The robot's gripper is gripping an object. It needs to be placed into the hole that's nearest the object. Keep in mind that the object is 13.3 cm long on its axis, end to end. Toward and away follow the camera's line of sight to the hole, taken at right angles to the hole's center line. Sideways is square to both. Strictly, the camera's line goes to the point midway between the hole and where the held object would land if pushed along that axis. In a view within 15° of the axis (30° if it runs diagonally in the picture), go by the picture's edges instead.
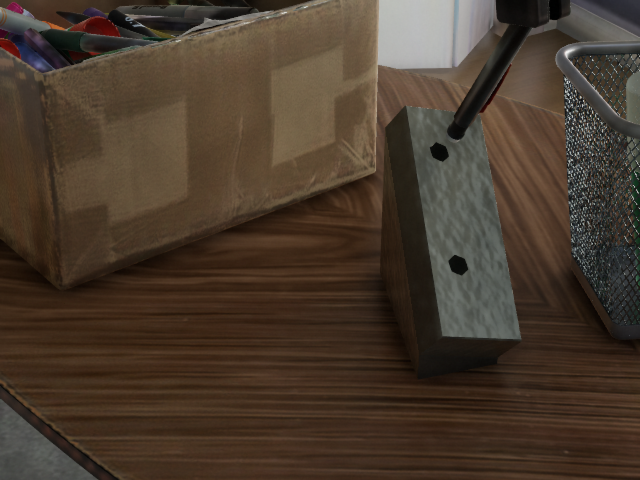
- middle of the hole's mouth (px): (439, 152)
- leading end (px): (452, 137)
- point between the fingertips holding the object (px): (533, 18)
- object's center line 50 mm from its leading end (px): (499, 61)
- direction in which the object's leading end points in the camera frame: [-0.30, 0.55, 0.78]
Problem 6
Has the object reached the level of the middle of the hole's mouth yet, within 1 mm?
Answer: no
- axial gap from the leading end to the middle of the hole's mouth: 11 mm
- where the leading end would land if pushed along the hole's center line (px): (440, 149)
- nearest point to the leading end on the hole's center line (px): (451, 140)
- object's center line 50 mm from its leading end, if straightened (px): (511, 77)
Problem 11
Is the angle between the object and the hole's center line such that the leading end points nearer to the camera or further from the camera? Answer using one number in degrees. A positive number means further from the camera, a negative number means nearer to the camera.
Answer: -3
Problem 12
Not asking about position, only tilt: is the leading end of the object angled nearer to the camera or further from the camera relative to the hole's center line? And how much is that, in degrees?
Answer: nearer, 3°
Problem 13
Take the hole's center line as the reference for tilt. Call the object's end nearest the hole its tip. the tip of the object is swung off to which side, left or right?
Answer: right
